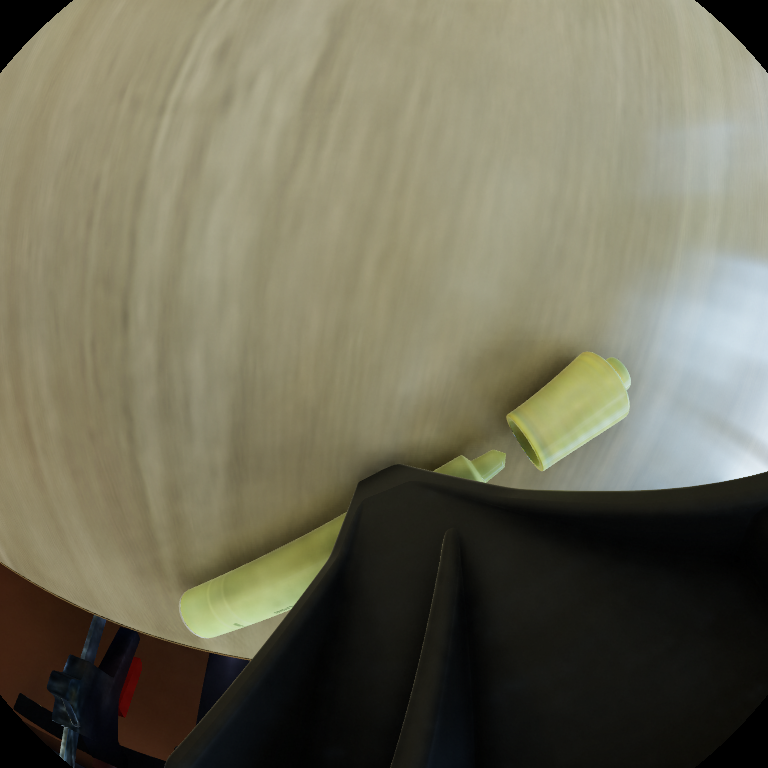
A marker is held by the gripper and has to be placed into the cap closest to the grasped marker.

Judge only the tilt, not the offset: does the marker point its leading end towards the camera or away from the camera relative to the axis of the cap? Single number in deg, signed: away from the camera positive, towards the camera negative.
+1
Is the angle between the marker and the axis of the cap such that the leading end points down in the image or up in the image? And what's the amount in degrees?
Up, 1°
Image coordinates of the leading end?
(505, 453)
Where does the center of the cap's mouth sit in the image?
(524, 443)
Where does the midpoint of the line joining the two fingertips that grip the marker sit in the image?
(399, 495)
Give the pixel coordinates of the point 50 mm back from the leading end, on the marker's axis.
(335, 555)
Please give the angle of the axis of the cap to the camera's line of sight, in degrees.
81°
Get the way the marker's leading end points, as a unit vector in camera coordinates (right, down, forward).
[0.83, -0.56, -0.08]
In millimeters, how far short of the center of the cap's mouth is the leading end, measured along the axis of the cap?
5 mm
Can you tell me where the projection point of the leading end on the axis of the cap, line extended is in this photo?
(508, 454)
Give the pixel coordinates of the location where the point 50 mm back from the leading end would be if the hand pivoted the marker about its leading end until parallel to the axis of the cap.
(334, 550)
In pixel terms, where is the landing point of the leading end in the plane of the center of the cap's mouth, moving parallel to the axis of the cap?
(521, 442)
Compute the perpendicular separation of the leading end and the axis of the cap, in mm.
4 mm
